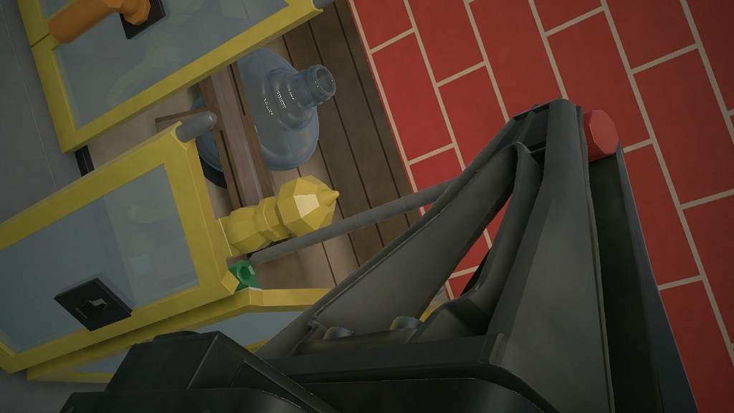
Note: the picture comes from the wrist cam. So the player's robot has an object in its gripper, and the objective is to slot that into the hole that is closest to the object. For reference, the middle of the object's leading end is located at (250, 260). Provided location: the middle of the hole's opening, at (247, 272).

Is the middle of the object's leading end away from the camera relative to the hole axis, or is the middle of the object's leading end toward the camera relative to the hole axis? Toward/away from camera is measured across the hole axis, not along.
away
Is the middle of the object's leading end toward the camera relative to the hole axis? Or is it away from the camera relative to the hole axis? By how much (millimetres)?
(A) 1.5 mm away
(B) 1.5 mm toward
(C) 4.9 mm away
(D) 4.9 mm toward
A
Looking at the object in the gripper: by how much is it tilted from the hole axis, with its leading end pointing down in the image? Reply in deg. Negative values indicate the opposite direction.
0
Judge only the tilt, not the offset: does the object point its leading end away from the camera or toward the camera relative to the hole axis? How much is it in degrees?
away, 16 deg
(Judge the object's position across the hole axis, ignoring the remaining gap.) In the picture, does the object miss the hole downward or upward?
It misses upward in the picture.
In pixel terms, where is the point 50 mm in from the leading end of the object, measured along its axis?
(338, 229)
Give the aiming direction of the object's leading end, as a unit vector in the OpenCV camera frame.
[-0.62, 0.24, 0.75]
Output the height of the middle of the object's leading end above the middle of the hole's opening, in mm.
1.9 mm
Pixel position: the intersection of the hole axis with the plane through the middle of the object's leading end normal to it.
(250, 271)
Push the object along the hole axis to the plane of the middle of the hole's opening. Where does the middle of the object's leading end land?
(246, 262)
